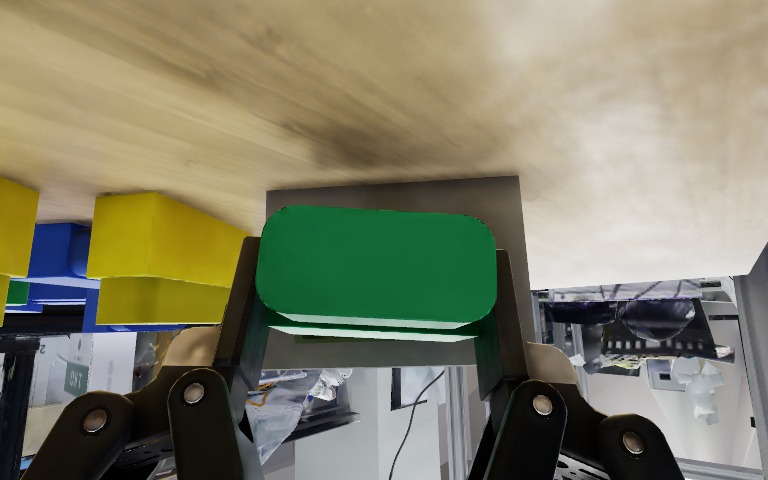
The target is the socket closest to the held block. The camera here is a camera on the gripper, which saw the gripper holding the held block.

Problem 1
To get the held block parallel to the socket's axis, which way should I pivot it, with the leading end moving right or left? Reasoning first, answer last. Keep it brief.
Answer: Leading end at (374, 296)
50 mm back along its center line: (377, 268)
If it were straight, that would be at (352, 285)
The difference has a component of 24.8 px right
At about 3.69 px/mm, that's 24.8 / 3.69 = 6.7 mm
Its tail end leans asin(6.7 / 50) = 8° that way, so its leading end points left
Answer: right
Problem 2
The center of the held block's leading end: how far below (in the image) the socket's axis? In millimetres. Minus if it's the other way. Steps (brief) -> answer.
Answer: Leading end at (374, 296), socket at (376, 298)
Gap along the axis ≈ 13.9 mm
Pushed straight in, it lands at (377, 298)
Its miss has a component of 0.3 px down in the image
Scale that way ≈ 2.39 px/mm
Offset = 0.3 / 2.39 = 0.1 mm
Answer: 0.1
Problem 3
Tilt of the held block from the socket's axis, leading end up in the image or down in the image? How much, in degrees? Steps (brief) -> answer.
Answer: Leading end at (374, 296)
50 mm back along its center line: (377, 268)
If it were straight, that would be at (352, 285)
The difference has a component of 16.7 px up in the image
At about 3.71 px/mm, that's 16.7 / 3.71 = 4.5 mm
Its tail end leans asin(4.5 / 50) = 5° that way, so its leading end points down in the image
Answer: 5° down
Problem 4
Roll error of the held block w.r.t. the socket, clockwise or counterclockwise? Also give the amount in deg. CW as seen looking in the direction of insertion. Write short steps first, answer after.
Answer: Across its leading end, its midline runs from (292, 292) to (454, 300)
Matched to the socket, that would run from (292, 298) to (454, 294)
So it's rolled about 4° clockwise
Answer: 4° clockwise
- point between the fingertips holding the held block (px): (377, 251)
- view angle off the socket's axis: 7°
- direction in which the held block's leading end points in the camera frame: [-0.04, 0.29, 0.96]
